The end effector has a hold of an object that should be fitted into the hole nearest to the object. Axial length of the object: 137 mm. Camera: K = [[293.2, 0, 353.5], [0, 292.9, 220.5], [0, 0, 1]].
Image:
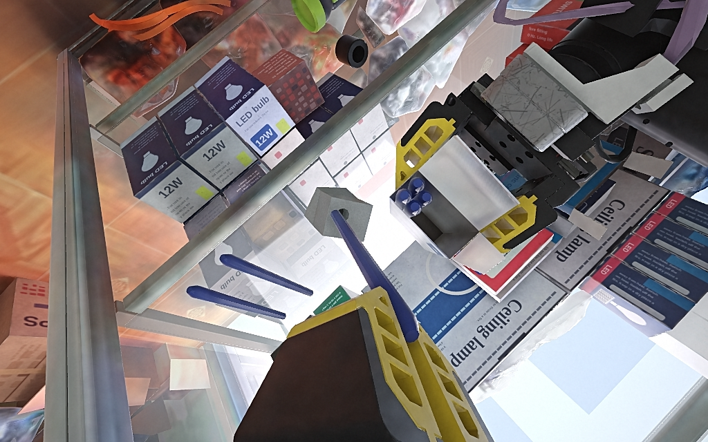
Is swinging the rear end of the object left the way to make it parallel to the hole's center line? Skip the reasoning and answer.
No
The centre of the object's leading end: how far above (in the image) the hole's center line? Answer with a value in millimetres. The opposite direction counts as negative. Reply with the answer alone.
2.2
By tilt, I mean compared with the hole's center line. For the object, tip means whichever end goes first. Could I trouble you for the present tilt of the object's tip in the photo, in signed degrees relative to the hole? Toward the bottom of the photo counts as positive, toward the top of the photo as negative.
-6°
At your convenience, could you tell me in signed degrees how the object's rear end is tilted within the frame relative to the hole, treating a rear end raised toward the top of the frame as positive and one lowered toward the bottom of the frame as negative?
-6°
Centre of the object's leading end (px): (335, 214)
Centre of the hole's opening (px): (342, 215)
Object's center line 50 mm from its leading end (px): (351, 240)
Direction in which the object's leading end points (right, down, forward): [-0.26, -0.35, 0.90]
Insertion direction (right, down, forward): [-0.36, -0.24, 0.90]
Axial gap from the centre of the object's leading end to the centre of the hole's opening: 4.4 mm
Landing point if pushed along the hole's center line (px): (333, 213)
